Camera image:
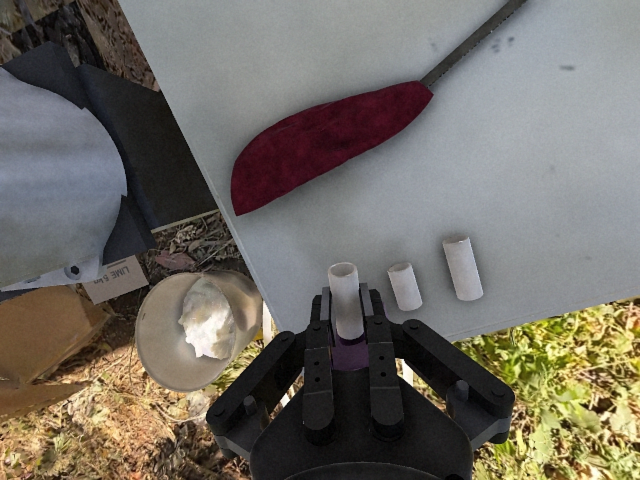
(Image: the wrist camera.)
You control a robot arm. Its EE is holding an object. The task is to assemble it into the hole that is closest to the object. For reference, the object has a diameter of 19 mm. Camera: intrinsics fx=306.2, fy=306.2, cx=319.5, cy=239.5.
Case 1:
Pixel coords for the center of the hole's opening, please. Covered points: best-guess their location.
[353, 336]
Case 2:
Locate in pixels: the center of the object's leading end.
[350, 329]
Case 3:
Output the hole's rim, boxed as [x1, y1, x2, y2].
[339, 327, 368, 345]
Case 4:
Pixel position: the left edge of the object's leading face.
[337, 332]
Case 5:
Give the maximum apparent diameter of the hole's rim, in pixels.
31 px
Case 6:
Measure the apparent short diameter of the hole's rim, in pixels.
16 px
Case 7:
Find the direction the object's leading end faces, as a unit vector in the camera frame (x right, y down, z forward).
[0.15, 0.90, 0.41]
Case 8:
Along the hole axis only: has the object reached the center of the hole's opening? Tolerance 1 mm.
no
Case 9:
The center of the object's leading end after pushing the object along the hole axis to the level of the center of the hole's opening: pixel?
[353, 337]
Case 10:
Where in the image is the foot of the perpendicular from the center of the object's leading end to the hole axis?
[351, 328]
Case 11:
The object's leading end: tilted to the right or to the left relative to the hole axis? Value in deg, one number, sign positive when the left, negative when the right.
9
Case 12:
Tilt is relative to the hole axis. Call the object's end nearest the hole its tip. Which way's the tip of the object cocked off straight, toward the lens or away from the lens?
Away
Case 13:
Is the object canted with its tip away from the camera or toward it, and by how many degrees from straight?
Tip away from the camera, 13°
